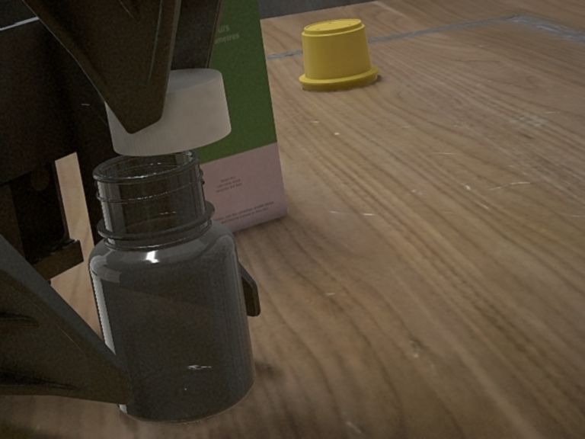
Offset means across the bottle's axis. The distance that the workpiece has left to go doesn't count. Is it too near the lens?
No
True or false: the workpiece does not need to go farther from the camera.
True
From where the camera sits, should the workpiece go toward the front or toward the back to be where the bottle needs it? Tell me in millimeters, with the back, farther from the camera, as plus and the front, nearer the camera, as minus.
-11 mm
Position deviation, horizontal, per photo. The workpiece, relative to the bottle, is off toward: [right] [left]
Right
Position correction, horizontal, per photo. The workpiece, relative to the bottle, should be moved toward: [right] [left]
Left
